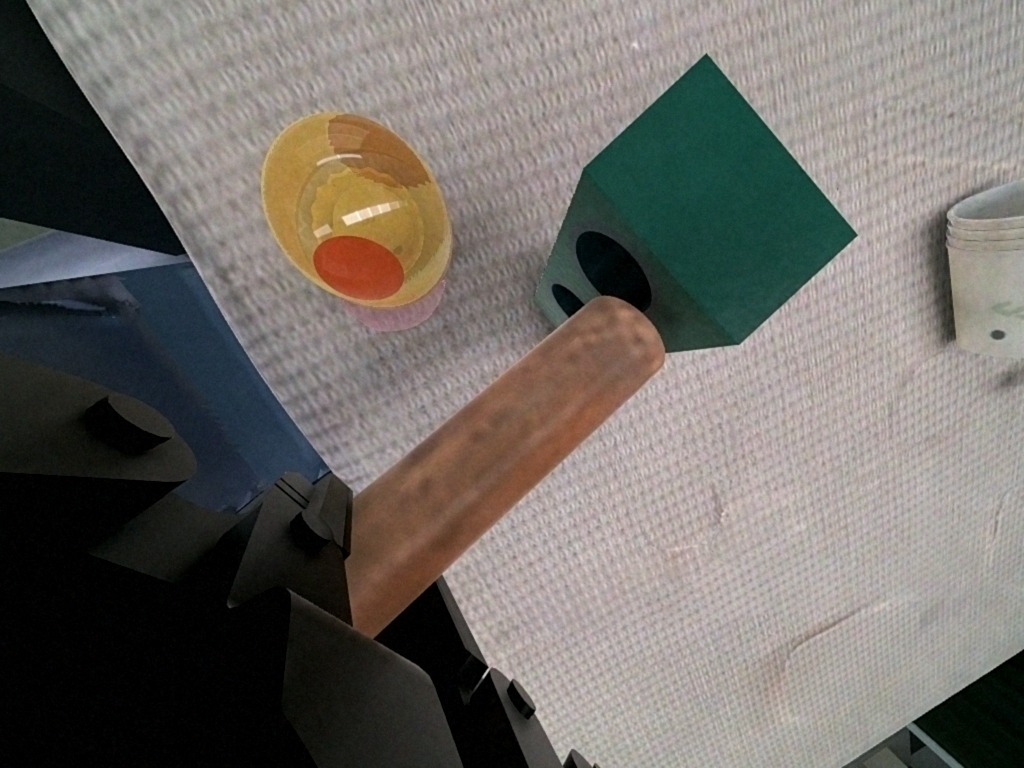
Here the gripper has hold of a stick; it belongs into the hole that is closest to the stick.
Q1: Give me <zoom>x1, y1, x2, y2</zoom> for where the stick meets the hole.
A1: <zoom>390, 130, 870, 610</zoom>
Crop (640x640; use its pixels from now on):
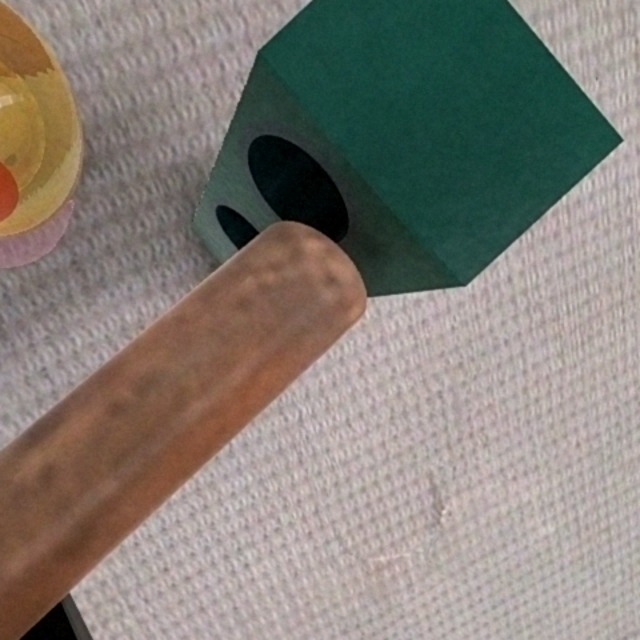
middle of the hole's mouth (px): [294, 193]
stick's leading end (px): [311, 274]
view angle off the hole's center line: 64°
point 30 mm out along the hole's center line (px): [189, 291]
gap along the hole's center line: 9.5 mm
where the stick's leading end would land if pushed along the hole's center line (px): [345, 242]
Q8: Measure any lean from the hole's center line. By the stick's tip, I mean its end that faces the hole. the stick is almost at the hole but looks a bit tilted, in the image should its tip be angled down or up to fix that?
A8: its tip should be angled up.
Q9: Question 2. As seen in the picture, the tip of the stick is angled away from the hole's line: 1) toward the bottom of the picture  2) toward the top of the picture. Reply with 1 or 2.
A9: 1
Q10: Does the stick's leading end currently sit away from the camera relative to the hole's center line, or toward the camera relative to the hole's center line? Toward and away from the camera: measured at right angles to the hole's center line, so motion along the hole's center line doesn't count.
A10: toward
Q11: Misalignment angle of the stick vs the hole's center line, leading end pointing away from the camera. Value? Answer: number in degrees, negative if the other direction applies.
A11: 10
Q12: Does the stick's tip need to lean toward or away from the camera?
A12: It needs to lean toward the camera.
